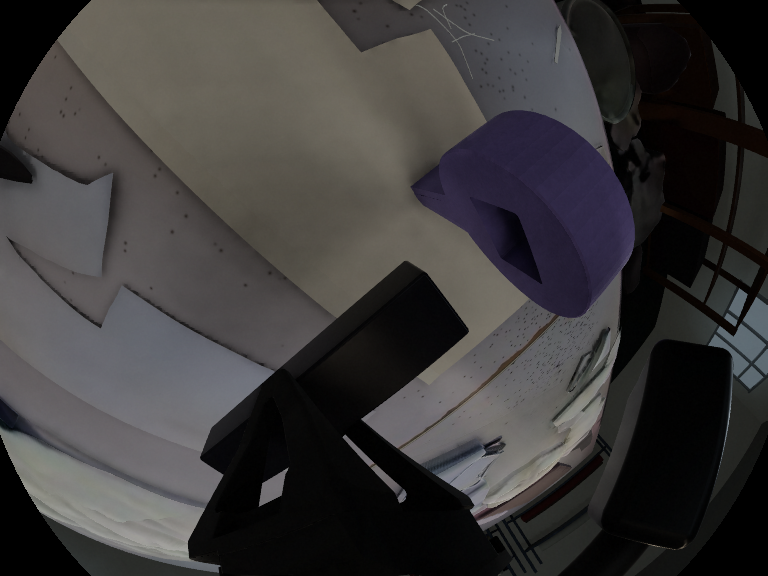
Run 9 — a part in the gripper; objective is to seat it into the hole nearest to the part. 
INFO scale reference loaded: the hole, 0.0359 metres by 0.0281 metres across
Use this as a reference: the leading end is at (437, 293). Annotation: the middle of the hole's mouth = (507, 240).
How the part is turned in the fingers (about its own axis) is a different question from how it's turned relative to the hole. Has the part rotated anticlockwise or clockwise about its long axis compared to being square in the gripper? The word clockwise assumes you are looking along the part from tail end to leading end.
anticlockwise
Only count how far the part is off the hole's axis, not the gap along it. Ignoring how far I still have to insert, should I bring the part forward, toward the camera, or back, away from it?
I should bring it forward.
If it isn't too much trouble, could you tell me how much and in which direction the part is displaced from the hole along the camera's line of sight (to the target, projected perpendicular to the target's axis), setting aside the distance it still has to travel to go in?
16 mm away from the camera
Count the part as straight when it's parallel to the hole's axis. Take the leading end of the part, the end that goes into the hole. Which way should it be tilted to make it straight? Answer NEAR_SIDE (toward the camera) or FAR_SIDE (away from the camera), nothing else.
NEAR_SIDE
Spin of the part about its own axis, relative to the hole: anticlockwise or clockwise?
anticlockwise
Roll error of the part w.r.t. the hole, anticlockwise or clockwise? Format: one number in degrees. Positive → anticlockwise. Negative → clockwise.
13
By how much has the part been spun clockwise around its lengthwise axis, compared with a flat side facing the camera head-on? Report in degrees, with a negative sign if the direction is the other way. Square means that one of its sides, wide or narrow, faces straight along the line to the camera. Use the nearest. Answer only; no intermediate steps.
28
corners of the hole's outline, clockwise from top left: (468, 196), (517, 214), (542, 285), (500, 257)
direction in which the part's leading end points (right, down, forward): [0.76, -0.65, -0.02]
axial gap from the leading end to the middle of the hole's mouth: 34 mm
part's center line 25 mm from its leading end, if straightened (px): (393, 331)
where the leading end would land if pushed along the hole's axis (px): (494, 244)
